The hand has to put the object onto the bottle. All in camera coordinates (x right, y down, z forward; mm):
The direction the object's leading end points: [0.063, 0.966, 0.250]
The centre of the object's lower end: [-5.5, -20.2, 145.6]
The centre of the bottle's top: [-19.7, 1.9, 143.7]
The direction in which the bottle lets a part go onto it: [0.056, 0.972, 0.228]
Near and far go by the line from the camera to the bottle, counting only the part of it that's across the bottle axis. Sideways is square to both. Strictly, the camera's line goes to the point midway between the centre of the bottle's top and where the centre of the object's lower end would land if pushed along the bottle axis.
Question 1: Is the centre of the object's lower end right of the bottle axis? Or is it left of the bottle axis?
Right
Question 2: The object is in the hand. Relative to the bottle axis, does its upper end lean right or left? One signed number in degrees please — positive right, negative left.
-1
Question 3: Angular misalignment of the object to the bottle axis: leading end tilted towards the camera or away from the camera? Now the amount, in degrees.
1° away
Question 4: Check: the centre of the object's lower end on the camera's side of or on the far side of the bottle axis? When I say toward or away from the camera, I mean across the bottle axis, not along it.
Far side
